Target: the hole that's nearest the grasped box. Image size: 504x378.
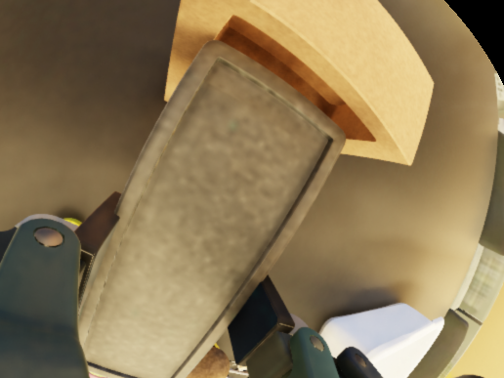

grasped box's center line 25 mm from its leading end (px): (233, 157)
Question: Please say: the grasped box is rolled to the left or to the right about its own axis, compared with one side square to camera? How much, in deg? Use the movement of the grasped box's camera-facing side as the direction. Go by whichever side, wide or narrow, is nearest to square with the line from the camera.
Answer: 14 degrees right
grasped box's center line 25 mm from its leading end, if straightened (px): (232, 157)
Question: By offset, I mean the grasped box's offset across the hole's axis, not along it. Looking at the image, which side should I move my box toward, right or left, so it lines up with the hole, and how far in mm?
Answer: Right, 4.6 mm
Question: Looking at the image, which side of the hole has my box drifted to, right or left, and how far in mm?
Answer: Left, 4.6 mm
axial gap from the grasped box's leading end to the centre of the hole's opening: 0.5 mm
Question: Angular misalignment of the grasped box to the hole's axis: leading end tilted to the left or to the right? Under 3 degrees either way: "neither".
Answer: neither
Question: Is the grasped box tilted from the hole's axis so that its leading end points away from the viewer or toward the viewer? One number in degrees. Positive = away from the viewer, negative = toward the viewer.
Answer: 0
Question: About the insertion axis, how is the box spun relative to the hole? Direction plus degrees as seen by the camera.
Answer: CCW 3°
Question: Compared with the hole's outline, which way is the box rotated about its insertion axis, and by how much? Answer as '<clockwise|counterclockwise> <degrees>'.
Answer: counterclockwise 3
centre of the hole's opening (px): (289, 88)
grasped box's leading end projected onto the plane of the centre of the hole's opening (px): (269, 92)
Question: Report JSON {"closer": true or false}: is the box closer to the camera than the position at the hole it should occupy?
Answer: {"closer": false}
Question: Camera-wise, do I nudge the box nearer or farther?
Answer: nearer
